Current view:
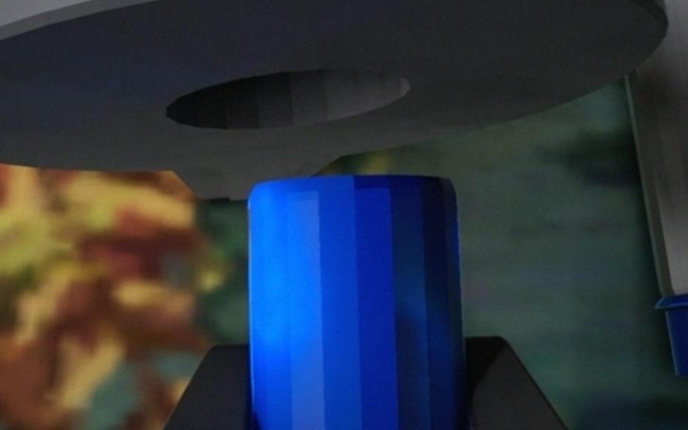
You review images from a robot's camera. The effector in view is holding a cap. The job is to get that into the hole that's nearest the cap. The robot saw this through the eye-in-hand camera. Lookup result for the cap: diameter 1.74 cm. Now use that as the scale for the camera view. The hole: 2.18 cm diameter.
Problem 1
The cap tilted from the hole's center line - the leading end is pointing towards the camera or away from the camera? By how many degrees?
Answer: Towards, 3°
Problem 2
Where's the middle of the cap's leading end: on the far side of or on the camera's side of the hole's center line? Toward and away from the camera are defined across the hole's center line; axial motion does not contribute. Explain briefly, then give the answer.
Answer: Leading end at (352, 184), hole at (288, 102)
Gap along the axis ≈ 8.7 mm
Pushed straight in, it lands at (340, 83)
Its miss has a component of 12.9 px towards the camera
Scale that way ≈ 2.59 px/mm
Offset = 12.9 / 2.59 = 5.0 mm
Final answer: Camera's side
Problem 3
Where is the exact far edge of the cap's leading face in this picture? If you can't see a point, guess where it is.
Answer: (351, 192)
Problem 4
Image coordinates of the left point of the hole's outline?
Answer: (166, 116)
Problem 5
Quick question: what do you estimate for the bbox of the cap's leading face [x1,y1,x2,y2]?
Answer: [247, 173, 457, 192]
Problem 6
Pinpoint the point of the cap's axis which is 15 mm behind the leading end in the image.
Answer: (358, 367)
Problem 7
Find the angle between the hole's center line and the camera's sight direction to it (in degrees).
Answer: 77°
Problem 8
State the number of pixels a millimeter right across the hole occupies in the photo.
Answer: 11.2
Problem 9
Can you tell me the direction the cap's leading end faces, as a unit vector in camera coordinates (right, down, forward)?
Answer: [-0.03, -0.99, 0.13]
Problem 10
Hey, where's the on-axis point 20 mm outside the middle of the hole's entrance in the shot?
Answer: (314, 327)
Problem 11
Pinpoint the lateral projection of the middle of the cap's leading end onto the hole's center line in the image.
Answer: (299, 198)
